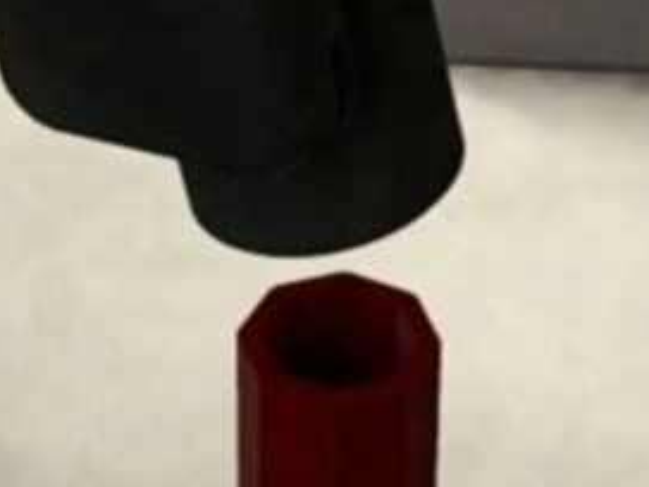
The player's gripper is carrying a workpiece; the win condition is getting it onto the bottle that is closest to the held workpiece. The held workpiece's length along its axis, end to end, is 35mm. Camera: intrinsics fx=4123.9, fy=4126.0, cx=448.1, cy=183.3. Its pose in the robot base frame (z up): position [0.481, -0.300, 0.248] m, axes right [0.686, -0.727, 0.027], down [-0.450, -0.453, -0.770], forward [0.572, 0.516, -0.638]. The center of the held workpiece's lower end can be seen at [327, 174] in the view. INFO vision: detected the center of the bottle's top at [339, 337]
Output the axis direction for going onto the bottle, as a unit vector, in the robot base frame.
[0.00, 0.00, -1.00]
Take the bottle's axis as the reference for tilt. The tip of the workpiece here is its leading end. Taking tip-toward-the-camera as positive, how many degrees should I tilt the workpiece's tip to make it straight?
-4 degrees
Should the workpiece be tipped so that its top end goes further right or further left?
right
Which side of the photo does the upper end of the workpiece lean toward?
The left.
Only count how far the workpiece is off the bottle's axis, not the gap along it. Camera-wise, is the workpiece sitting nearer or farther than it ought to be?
nearer
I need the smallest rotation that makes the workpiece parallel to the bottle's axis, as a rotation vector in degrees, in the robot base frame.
[11, 6, 0]
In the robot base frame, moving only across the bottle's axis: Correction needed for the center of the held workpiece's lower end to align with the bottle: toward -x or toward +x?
+x
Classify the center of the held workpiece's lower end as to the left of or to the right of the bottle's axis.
left
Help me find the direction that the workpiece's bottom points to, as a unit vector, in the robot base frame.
[0.10, -0.20, -0.98]
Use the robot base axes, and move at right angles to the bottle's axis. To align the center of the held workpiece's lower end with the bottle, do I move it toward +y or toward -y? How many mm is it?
0 mm
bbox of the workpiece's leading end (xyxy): [189, 91, 466, 261]
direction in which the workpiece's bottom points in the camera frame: [0.19, 0.80, 0.58]
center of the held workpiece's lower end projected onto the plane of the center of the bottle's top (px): [325, 351]
